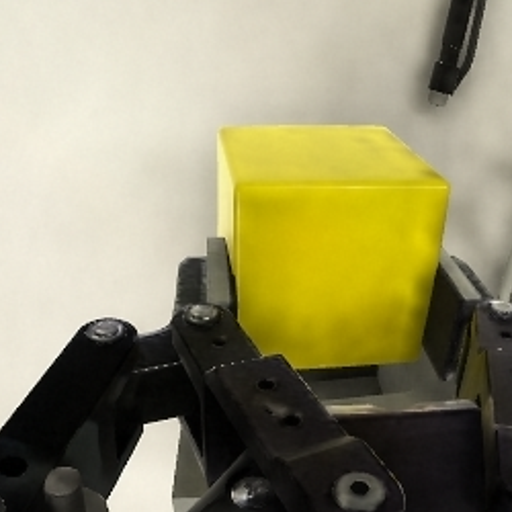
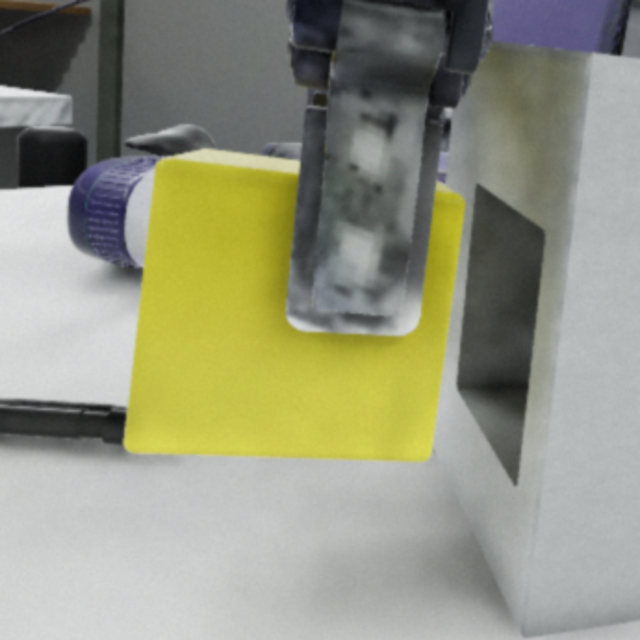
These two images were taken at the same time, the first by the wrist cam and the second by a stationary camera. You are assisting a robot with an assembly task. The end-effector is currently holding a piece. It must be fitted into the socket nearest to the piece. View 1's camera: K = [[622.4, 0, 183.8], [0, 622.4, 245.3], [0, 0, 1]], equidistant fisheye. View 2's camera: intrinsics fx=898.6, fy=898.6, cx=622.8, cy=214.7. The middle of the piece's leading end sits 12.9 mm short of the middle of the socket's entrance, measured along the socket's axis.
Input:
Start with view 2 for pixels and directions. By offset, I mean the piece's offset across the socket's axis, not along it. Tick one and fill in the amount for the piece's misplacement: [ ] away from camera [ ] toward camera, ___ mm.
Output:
Toward camera, 1.2 mm
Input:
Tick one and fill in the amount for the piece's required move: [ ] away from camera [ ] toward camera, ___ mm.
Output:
Away from camera, 1.2 mm
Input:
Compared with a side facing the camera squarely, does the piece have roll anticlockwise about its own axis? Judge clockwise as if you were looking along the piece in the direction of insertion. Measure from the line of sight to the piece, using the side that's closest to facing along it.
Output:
No
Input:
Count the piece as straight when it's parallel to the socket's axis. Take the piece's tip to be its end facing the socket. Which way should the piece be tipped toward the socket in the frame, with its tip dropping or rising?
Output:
rising
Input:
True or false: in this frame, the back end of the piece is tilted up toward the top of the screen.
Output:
True
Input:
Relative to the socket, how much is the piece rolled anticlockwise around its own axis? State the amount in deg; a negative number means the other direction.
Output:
6
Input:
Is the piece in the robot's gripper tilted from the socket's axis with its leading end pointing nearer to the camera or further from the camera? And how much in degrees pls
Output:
5 deg nearer
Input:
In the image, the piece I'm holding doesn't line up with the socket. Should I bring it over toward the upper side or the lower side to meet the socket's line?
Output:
lower
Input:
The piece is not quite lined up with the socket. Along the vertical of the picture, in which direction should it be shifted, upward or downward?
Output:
Downward
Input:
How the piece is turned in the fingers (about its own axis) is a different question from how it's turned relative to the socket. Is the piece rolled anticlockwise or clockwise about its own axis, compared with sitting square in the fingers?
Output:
Anticlockwise
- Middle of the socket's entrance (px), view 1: (311, 350)
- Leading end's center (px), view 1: (310, 318)
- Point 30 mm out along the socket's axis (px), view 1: (307, 259)
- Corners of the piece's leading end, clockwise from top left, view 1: (217, 280), (370, 274), (420, 363), (231, 375)
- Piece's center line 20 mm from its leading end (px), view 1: (316, 256)
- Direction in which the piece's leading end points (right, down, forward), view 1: [0.02, 0.90, 0.44]
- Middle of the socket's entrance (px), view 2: (494, 320)
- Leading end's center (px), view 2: (434, 304)
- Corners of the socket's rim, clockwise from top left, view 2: (476, 182), (546, 231), (517, 490), (455, 387)
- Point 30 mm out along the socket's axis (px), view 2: (346, 321)
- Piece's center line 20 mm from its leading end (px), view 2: (332, 295)
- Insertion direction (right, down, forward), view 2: [0.91, 0.04, 0.41]
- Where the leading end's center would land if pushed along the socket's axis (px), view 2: (496, 305)
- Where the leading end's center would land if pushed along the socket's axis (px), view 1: (312, 356)
